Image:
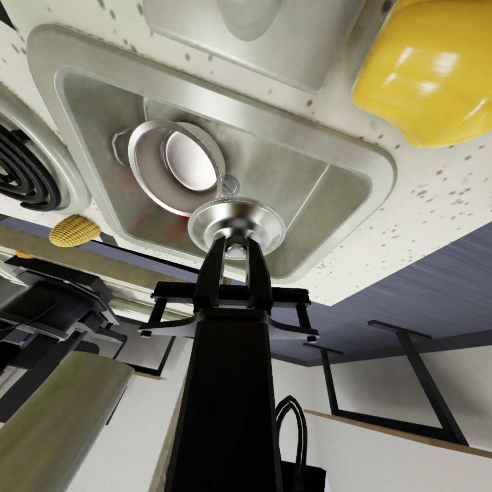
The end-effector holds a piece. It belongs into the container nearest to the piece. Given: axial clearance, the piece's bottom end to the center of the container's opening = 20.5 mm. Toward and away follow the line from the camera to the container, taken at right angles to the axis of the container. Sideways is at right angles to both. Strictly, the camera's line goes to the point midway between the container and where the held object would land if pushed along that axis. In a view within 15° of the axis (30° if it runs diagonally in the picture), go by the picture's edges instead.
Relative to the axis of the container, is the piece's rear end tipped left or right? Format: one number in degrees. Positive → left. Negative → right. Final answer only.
-10.2
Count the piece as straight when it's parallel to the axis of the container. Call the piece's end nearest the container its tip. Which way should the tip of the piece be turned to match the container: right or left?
Right
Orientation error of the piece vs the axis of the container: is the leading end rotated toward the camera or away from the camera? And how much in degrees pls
Toward, 5.8 deg
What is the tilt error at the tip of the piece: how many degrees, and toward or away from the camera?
5.8° toward the camera
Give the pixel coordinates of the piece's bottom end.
(236,235)
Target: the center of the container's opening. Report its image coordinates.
(213,216)
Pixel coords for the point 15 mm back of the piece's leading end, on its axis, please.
(236,248)
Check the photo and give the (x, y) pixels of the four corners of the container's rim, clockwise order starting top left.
(40,56), (384,181), (285,282), (121,235)
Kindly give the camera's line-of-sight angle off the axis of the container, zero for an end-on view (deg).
40.4 deg
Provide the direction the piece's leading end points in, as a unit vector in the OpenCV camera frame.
[0.02, -0.80, 0.60]
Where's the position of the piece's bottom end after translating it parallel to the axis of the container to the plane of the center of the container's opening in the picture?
(240,221)
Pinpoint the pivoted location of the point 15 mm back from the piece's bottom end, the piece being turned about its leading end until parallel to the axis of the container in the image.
(233,246)
